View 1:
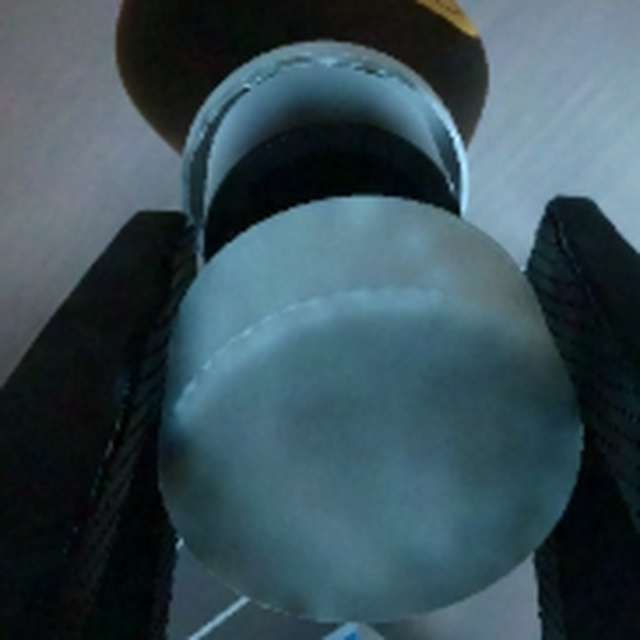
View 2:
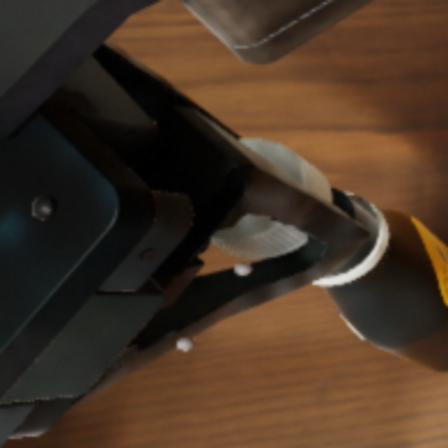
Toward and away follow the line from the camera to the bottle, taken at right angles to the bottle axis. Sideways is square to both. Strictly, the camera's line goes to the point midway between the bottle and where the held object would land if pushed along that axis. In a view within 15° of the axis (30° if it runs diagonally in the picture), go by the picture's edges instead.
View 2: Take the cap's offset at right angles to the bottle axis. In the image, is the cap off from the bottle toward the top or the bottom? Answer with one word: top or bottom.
bottom
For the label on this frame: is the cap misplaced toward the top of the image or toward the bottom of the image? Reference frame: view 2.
Bottom
